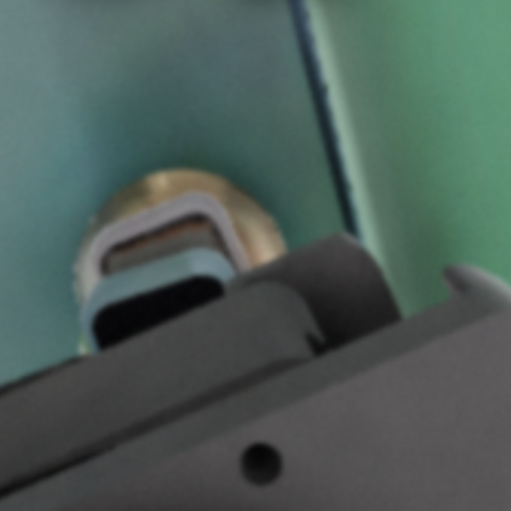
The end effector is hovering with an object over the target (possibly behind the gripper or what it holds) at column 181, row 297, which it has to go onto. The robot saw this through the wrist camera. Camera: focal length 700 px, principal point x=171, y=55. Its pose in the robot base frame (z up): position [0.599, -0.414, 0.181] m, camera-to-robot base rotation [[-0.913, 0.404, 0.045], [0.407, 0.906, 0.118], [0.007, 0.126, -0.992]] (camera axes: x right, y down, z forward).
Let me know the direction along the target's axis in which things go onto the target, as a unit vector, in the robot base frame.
[0.00, 0.00, -1.00]
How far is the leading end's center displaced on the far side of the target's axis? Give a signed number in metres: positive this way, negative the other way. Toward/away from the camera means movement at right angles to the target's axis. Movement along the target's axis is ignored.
+0.0067
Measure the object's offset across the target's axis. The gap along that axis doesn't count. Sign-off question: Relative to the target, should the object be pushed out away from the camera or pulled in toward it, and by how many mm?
In toward the camera, 6.7 mm
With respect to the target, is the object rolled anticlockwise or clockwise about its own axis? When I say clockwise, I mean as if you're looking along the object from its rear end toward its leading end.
Clockwise
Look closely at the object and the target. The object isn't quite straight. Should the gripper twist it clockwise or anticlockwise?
anticlockwise
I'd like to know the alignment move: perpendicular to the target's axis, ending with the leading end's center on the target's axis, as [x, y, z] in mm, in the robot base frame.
[-3.8, -5.7, 0.0]
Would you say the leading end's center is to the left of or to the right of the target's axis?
Left
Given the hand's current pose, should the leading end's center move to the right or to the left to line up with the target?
Right
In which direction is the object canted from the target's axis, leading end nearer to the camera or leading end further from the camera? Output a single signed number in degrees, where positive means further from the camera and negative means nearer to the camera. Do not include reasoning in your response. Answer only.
-1.4
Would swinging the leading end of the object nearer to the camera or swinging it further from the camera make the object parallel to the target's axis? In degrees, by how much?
1.4 deg further
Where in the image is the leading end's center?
x=177, y=342
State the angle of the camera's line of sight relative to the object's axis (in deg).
31.1
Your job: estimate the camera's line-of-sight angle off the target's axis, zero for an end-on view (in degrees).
26.4
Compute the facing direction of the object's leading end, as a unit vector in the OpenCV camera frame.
[-0.03, -0.15, 0.99]
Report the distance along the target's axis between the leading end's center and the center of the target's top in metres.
0.0092 m
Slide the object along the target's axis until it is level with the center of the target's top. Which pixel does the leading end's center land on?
x=176, y=323
